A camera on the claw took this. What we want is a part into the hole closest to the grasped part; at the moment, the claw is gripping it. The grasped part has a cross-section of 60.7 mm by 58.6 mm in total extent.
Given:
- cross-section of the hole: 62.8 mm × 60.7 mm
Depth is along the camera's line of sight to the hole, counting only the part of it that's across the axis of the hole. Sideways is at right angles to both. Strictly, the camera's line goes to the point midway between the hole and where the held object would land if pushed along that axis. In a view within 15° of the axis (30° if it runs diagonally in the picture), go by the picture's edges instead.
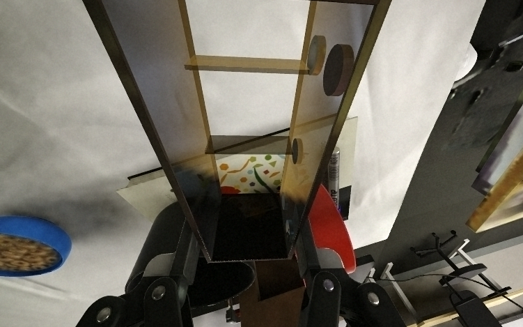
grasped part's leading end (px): (250, 223)

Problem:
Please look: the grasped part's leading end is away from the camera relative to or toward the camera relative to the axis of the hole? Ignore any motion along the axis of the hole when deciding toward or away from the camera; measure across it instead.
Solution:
toward

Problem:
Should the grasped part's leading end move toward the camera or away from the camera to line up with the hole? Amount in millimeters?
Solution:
13 mm away
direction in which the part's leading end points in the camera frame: [-0.05, 0.74, 0.67]
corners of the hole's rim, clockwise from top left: (250, 252), (290, 239), (306, 285), (257, 302)

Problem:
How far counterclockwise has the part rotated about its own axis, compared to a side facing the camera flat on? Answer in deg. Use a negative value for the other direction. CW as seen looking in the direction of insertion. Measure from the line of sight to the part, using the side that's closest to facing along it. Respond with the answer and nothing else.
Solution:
-2
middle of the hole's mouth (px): (276, 267)
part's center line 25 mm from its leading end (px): (250, 206)

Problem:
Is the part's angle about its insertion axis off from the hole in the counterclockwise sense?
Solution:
No.

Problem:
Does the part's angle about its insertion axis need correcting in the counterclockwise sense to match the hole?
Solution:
Yes.
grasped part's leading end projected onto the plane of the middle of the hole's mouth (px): (278, 277)

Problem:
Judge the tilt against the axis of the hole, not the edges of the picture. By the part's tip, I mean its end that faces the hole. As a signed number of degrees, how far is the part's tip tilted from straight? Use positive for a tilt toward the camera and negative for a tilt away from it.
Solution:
-10°

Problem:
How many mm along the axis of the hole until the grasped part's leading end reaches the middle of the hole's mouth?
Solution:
Can't tell exactly at this size: probably 126 to 156 mm. A closer look would settle it.
